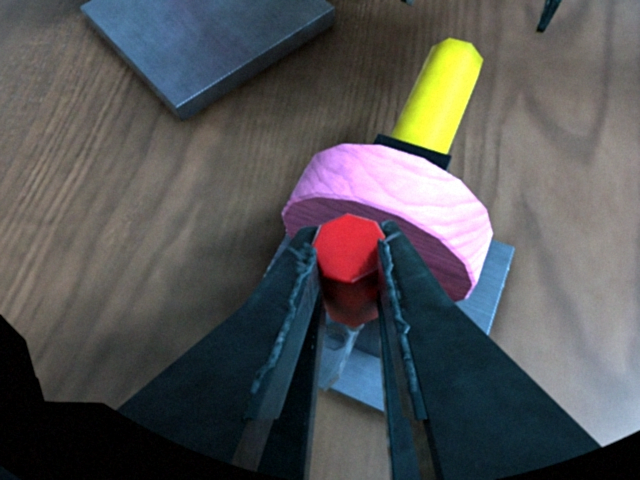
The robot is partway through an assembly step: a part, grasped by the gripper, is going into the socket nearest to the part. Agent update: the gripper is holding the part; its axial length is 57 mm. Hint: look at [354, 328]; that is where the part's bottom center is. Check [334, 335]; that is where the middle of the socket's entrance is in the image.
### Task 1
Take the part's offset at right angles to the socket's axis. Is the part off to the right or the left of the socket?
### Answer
It's off to the right.
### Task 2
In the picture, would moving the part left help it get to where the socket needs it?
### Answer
Yes
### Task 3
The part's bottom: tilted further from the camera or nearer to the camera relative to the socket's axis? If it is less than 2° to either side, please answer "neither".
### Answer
neither
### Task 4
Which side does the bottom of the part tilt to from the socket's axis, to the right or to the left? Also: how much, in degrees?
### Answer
Right, 1.2°
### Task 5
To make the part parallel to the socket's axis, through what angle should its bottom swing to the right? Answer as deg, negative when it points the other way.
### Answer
-1.2
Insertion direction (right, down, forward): [0.06, 0.45, 0.89]
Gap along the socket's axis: 6.5 mm
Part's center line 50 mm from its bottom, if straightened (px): [355, 259]
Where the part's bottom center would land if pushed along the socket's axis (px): [354, 334]
